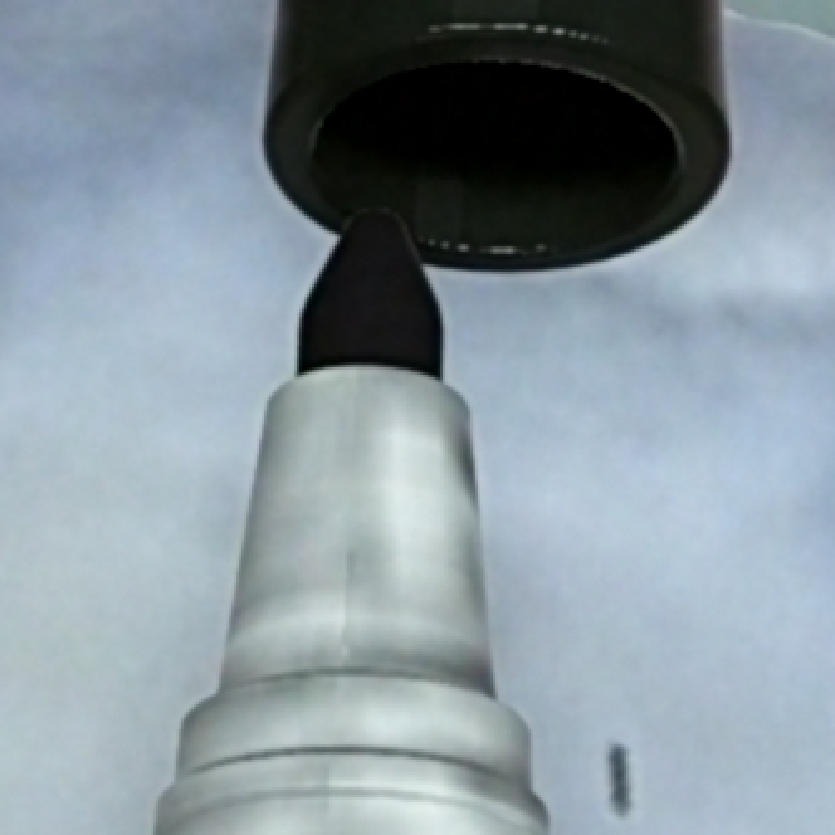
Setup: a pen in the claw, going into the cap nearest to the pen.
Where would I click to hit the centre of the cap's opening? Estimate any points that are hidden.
[496, 164]
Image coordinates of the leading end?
[375, 217]
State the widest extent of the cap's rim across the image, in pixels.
365 px
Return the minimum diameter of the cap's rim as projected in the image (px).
187 px
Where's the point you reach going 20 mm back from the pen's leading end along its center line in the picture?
[355, 759]
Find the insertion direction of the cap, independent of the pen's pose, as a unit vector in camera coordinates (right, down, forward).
[0.01, -0.87, 0.50]
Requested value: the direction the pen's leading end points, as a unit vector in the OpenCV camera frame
[0.00, -0.87, 0.49]
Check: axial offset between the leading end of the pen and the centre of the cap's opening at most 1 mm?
Yes
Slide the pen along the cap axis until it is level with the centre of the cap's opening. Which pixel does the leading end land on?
[375, 213]
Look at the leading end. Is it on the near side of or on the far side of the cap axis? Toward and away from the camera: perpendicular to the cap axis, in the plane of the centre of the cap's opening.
Far side
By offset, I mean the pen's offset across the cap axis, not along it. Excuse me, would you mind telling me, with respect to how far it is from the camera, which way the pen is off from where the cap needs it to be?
Too far from the camera
